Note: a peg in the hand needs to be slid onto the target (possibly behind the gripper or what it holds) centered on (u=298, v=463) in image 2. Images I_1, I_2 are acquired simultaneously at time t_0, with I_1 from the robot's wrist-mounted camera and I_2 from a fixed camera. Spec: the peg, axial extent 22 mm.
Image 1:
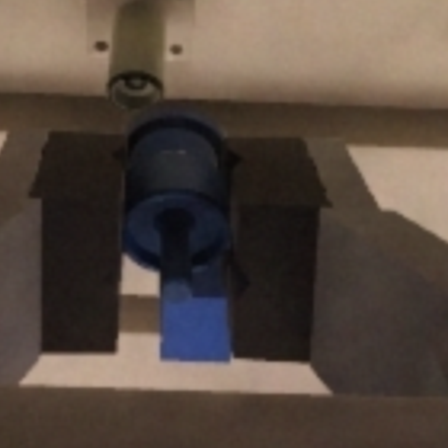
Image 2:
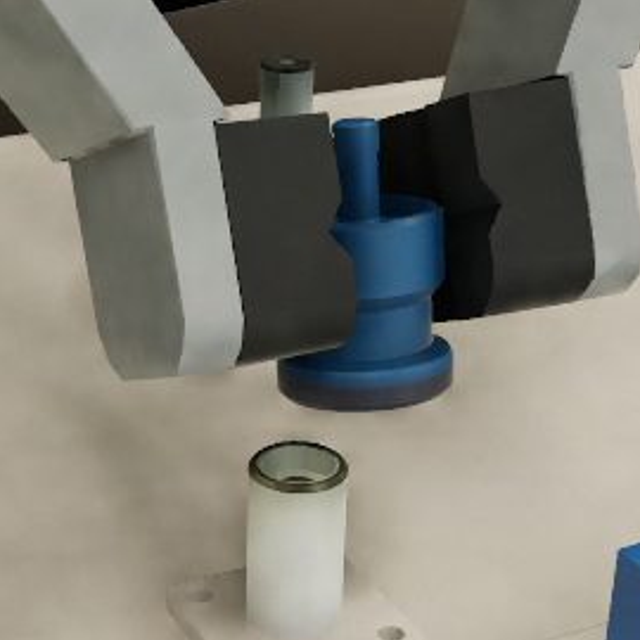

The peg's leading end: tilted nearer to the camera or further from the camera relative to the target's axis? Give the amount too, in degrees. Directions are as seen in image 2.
10° nearer
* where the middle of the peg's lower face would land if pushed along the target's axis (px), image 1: [172, 102]
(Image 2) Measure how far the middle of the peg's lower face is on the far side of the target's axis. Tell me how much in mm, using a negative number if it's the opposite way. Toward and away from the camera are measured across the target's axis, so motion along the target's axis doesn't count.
1.5
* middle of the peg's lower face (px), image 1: [172, 141]
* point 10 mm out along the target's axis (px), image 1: [131, 156]
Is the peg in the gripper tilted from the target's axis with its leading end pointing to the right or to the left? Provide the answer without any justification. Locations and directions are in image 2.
right
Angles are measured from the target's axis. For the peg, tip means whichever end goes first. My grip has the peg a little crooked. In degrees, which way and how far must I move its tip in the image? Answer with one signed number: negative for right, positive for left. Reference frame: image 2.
5°
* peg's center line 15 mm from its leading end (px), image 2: [357, 208]
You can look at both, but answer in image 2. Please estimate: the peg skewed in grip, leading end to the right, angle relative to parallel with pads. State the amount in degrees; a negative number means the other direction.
0
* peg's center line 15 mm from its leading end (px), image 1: [175, 235]
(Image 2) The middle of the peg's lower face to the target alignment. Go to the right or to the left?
left
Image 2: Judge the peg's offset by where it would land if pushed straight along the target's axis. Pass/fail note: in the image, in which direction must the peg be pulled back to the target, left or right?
Left
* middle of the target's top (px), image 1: [135, 94]
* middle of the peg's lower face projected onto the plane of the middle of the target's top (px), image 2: [362, 456]
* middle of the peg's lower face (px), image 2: [365, 387]
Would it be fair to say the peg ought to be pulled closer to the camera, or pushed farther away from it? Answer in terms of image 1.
pulled
